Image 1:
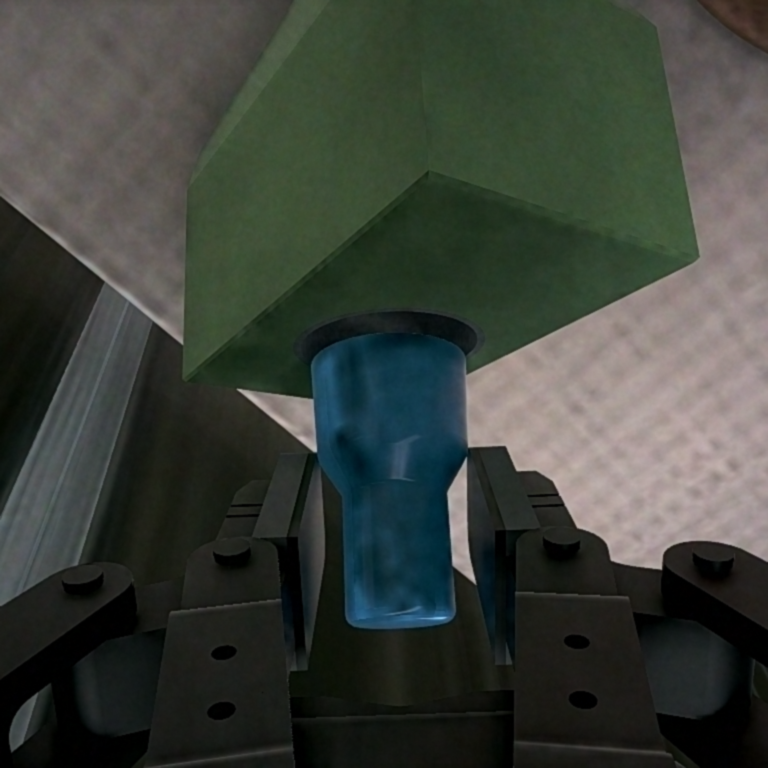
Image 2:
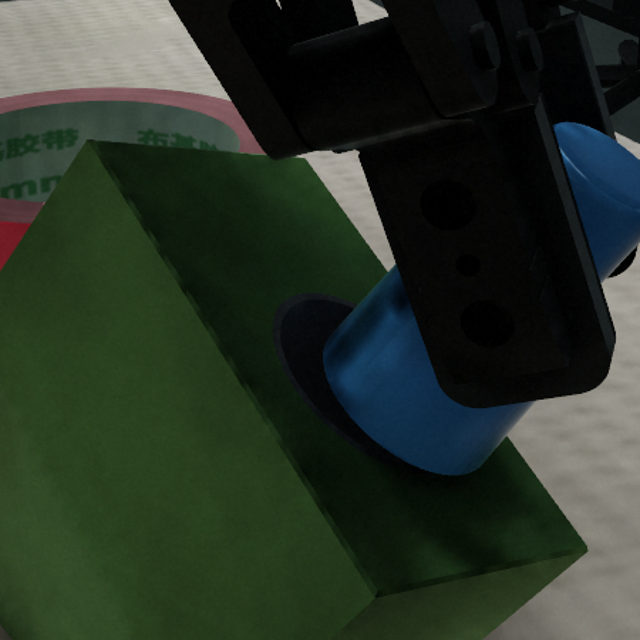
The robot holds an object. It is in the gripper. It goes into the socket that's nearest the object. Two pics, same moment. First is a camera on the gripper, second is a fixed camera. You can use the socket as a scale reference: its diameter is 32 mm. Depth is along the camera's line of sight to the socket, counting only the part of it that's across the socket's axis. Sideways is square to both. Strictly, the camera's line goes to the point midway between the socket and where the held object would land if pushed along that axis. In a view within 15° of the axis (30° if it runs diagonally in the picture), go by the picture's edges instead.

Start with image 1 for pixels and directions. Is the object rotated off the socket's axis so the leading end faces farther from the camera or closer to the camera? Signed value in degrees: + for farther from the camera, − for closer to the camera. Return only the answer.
+2
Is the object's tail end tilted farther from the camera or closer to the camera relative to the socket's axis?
Closer
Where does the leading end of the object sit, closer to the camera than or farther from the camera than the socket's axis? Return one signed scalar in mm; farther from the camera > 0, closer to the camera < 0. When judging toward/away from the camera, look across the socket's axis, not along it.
+5.7
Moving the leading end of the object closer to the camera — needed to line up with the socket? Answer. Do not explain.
Yes
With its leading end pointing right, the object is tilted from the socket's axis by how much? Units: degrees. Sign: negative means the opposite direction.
0
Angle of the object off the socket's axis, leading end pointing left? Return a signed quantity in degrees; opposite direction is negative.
0
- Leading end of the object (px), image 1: [388, 363]
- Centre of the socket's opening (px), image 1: [389, 346]
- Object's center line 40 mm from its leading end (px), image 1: [398, 580]
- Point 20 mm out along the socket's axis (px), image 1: [395, 453]
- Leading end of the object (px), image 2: [405, 399]
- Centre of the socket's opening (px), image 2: [370, 379]
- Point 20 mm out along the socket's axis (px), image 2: [454, 290]
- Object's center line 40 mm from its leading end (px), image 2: [577, 204]
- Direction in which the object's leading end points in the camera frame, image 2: [-0.45, 0.68, 0.58]
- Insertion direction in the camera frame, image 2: [-0.48, 0.66, 0.58]
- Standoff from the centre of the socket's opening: 1.2 mm
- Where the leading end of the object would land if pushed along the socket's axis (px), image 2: [400, 404]
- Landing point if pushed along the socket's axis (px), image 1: [388, 357]
